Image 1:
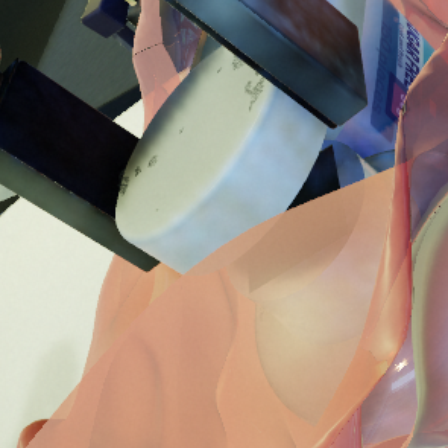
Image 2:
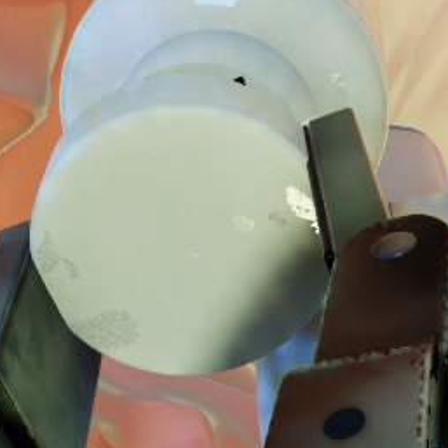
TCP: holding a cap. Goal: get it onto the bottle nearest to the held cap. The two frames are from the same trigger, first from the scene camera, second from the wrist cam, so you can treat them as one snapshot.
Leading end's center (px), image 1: (243, 166)
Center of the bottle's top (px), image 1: (291, 216)
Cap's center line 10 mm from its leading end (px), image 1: (197, 133)
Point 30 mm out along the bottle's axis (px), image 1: (167, 120)
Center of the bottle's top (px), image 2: (204, 164)
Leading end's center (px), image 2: (187, 211)
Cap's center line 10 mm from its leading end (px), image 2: (184, 246)
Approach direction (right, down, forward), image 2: [0.10, -0.41, 0.91]
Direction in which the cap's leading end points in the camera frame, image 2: [-0.02, -0.45, 0.89]
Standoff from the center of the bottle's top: 13.7 mm
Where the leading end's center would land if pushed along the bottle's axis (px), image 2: (200, 173)
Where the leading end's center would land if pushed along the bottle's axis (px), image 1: (296, 207)

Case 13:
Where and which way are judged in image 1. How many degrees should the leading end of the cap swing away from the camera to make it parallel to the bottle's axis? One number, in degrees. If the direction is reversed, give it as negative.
6.9

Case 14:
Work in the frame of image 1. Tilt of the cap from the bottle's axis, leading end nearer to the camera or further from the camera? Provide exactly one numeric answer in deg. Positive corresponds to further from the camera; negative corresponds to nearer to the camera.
-6.9

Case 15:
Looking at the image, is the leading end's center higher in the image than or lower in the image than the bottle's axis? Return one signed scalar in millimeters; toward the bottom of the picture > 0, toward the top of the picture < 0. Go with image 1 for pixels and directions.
-1.6

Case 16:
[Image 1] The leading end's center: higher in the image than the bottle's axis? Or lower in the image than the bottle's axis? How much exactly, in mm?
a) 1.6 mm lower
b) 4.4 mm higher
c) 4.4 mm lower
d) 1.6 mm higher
d

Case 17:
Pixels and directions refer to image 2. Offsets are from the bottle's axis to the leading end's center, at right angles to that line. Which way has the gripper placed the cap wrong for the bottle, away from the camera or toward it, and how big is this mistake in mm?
Away from the camera, 1.6 mm.

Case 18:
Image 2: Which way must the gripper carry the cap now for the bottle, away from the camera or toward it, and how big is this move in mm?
Toward the camera, 1.6 mm.
